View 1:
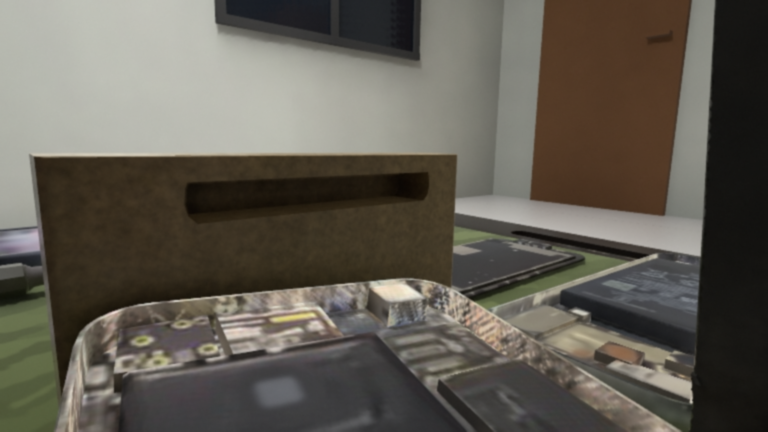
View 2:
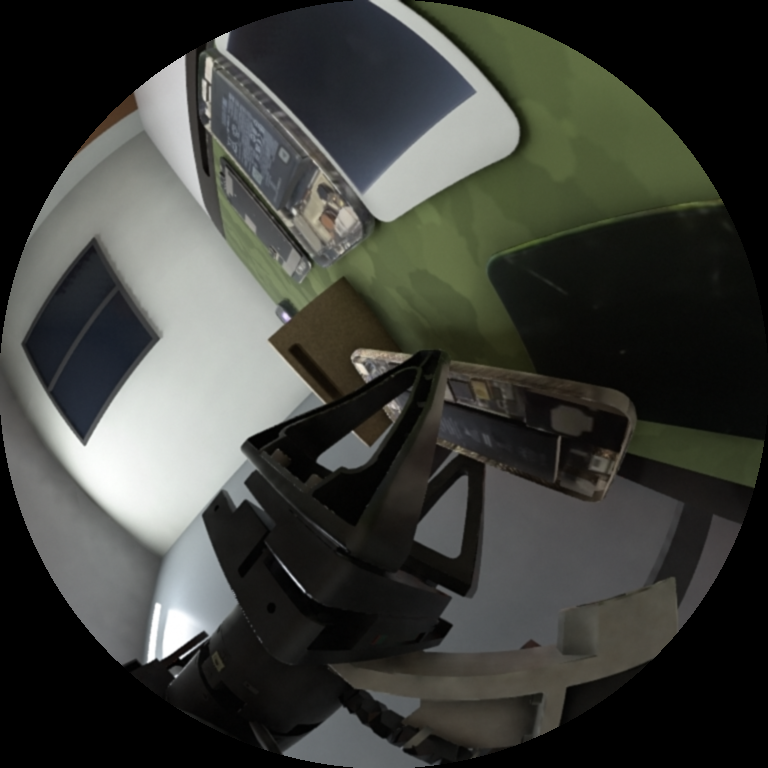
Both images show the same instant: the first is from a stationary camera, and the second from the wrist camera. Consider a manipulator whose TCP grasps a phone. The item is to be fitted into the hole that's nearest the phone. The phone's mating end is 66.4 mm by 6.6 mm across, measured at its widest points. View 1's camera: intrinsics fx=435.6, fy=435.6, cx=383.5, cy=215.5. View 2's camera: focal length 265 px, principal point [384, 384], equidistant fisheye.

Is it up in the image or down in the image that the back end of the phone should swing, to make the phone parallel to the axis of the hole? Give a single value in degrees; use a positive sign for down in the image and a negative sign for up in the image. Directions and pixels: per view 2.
-1
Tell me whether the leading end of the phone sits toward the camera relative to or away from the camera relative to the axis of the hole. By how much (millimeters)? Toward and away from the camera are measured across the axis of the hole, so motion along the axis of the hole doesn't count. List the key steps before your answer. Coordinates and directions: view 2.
View 2: leading end at [375, 389], hole at [327, 384]
View 1: leading end at [289, 302], hole at [332, 193]
Let g be the gap along the axis, d the offset away from view 2's camera, and s the offset downward in view 2
s ≈ -6.4 mm
In view 2 it looks 29.4 mm out along the axis: 0.28 g + 0.96 d + 0.06 s = 29.4
In view 1 it looks -4.6 mm out along the axis: 0.57 g - 0.63 d - 0.52 s = -4.6
Solving: g = 15.4 mm, d = 26.5 mm
So: away, 26.5 mm
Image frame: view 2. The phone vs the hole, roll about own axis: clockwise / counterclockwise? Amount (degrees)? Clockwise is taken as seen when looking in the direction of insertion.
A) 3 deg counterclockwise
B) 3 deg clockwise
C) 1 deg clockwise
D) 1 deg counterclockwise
B
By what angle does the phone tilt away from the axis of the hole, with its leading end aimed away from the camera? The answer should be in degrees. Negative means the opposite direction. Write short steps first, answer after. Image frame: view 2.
If it were straight, the phone would be seen about 26° from end-on
It's seen about 39° from end-on
Its back end leans 39 - 26 = 13° away from the camera, so its leading end points toward the camera
So: -13
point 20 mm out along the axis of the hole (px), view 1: [387, 202]
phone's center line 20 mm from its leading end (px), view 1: [329, 355]
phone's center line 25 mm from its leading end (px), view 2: [402, 398]
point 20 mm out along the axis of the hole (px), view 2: [336, 387]
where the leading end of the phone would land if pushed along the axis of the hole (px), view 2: [366, 387]
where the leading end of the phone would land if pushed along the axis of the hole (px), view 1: [254, 282]
